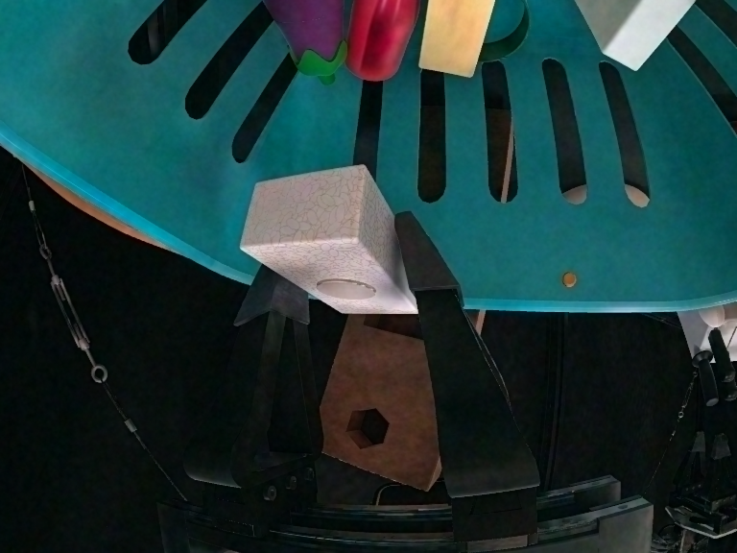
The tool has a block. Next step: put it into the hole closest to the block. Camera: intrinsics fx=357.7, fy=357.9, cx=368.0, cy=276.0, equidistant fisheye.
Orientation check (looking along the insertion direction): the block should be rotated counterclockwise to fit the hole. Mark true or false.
False

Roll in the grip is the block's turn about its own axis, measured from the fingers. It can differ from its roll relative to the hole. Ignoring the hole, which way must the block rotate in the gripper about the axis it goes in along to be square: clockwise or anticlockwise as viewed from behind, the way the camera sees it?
anticlockwise

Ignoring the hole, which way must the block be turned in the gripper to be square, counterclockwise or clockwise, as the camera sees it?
It must be turned counterclockwise in the gripper.

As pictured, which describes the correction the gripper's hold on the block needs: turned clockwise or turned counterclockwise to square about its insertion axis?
It needs to be turned counterclockwise.

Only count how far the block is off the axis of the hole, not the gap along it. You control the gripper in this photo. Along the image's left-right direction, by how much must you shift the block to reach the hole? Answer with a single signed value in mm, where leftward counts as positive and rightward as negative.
-3 mm

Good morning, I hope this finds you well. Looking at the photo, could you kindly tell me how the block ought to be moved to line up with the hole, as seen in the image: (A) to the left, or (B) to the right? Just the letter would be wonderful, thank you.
B

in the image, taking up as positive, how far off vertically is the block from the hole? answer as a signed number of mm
+4 mm
